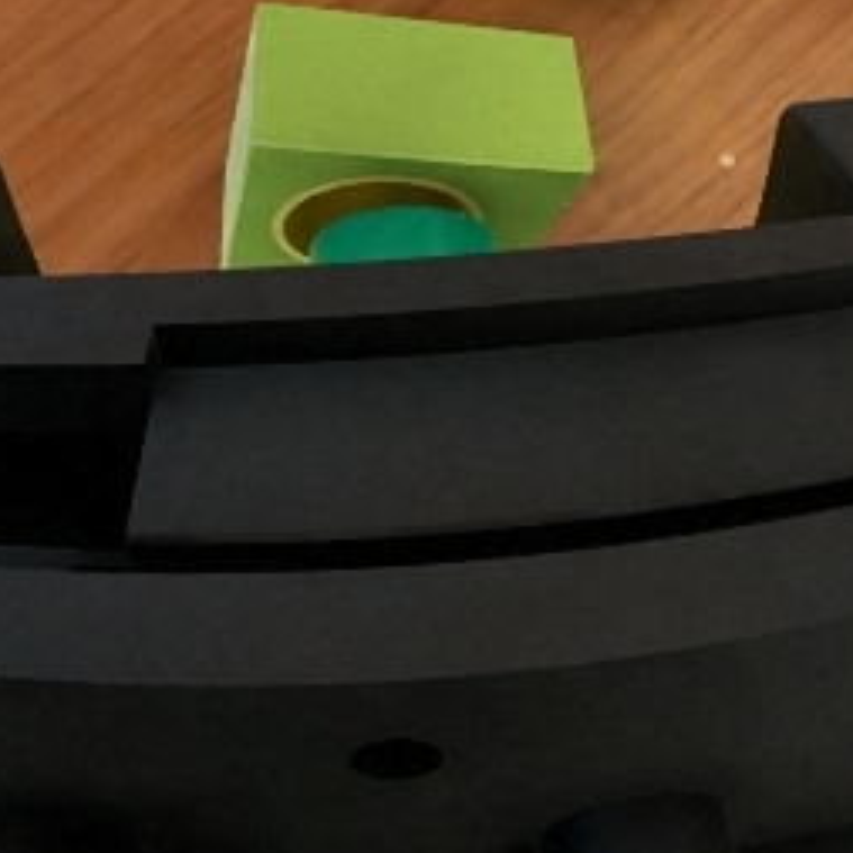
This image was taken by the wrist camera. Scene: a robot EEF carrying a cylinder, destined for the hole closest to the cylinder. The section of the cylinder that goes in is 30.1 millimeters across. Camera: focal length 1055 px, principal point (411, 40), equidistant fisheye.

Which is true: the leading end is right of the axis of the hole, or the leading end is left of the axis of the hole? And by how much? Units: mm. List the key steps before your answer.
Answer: Leading end at (402, 245), hole at (378, 229)
Gap along the axis ≈ 3.0 mm
Pushed straight in, it lands at (401, 229)
Its miss has a component of 23.7 px right
Scale that way ≈ 6.21 px/mm
Offset = 23.7 / 6.21 = 3.8 mm
Answer: right, 3.8 mm

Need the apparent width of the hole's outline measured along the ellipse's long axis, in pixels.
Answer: 190 px

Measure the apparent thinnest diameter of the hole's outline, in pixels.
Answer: 88 px

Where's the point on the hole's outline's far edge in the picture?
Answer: (380, 269)

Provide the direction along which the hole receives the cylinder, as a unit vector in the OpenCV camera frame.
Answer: [-0.05, -0.79, 0.61]

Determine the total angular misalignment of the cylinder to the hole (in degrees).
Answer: 2°
